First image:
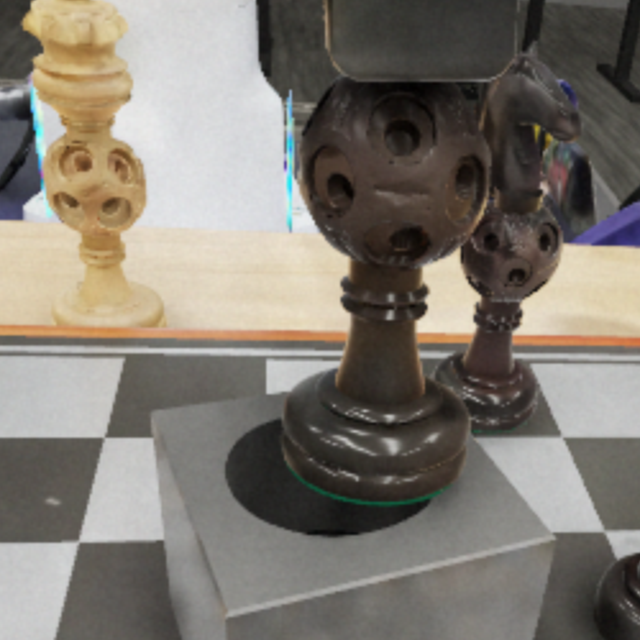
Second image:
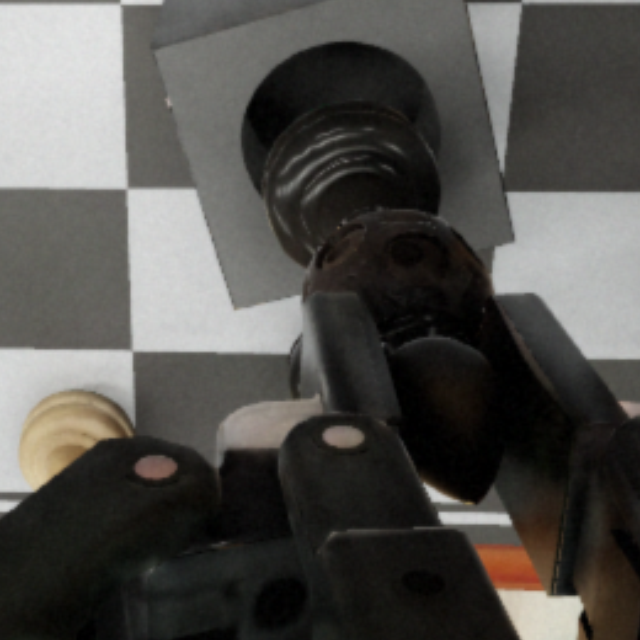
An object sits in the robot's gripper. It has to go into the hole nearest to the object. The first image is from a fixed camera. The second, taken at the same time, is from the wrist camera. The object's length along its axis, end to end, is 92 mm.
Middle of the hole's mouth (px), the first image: [333, 467]
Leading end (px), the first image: [373, 460]
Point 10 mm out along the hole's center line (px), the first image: [335, 415]
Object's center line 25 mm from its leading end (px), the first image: [385, 314]
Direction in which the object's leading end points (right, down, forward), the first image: [-0.11, 0.85, 0.52]
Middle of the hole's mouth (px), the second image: [341, 141]
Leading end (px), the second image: [344, 178]
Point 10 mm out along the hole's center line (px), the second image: [344, 162]
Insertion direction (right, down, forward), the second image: [0.07, -0.47, 0.88]
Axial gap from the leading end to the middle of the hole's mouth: 1 mm
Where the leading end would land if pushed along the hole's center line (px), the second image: [343, 176]
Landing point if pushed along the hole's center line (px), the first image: [372, 464]
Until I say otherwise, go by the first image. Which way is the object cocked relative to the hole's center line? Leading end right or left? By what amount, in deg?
1° left
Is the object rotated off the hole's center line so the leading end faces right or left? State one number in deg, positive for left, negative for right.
1
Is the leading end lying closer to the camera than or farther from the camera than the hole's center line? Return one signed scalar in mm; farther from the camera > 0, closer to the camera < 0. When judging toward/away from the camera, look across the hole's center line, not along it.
1
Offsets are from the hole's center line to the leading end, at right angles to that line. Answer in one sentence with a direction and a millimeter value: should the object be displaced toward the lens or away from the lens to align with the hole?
It should be displaced 1 mm toward the lens.
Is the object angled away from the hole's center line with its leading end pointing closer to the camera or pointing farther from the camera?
Closer
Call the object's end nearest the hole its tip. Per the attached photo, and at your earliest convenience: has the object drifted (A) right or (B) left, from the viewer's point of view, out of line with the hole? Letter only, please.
A
